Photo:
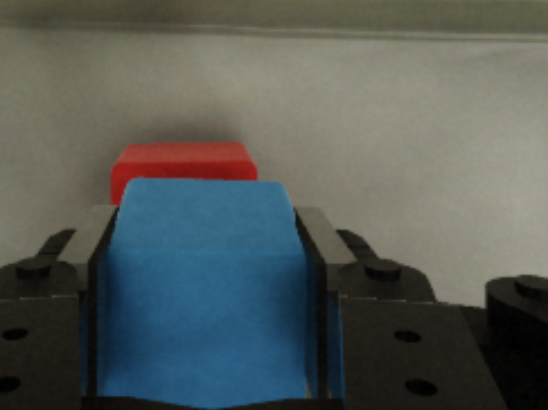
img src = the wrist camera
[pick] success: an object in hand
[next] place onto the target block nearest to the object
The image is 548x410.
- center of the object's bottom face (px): (204, 259)
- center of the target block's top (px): (184, 248)
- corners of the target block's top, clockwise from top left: (111, 166), (256, 164), (259, 331), (111, 333)
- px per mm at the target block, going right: 4.2
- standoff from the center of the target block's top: 13.4 mm
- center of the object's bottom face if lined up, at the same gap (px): (184, 267)
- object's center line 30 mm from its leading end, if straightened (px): (207, 317)
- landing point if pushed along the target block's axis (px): (203, 241)
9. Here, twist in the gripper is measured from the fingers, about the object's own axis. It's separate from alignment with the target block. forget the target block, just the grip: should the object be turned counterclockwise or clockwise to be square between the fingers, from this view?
counterclockwise
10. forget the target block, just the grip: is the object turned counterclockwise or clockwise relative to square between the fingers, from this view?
clockwise
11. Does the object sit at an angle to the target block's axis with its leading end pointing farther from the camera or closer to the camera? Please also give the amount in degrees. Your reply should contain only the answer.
closer, 10 degrees
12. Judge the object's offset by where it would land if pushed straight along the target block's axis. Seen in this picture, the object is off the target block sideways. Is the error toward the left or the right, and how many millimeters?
Toward the right, 4.4 mm
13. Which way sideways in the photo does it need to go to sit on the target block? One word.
left
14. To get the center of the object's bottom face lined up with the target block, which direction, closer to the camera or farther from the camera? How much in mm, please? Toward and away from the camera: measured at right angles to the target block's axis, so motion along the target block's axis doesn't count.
farther, 1.6 mm
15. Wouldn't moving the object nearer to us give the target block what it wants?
No
